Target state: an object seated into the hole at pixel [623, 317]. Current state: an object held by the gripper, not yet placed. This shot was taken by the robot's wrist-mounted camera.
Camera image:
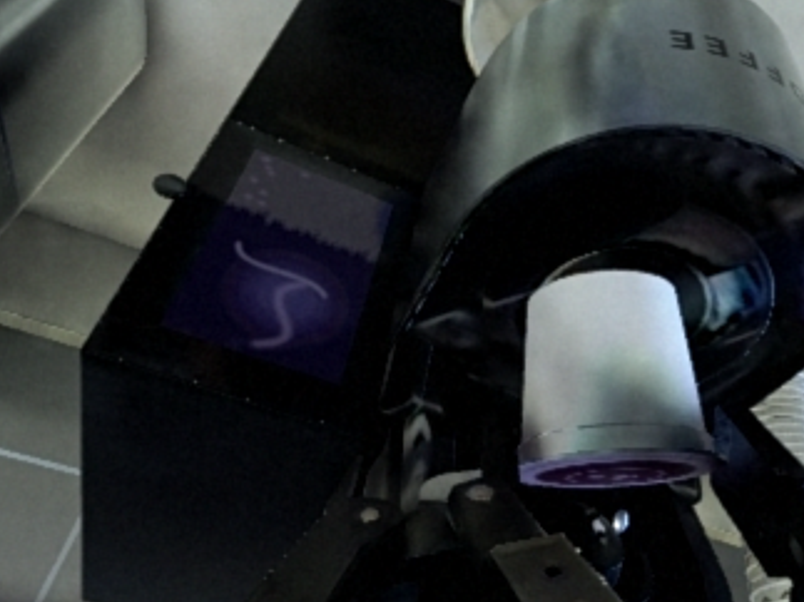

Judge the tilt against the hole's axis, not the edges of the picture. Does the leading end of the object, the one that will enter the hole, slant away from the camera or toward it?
toward
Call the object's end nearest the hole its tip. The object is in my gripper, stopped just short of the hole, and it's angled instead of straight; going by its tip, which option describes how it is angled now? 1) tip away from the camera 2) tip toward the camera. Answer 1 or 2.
2
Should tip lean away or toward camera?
away
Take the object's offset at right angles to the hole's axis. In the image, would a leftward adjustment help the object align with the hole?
No
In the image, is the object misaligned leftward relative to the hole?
Yes
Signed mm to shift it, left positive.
-6.1 mm
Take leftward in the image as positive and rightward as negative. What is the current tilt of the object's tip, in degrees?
3°
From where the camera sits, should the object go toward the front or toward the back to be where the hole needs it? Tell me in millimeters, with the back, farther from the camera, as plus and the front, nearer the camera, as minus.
+27.0 mm
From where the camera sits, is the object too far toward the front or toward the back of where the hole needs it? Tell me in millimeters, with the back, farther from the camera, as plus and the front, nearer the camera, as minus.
-27.0 mm
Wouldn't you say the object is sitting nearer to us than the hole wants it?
Yes
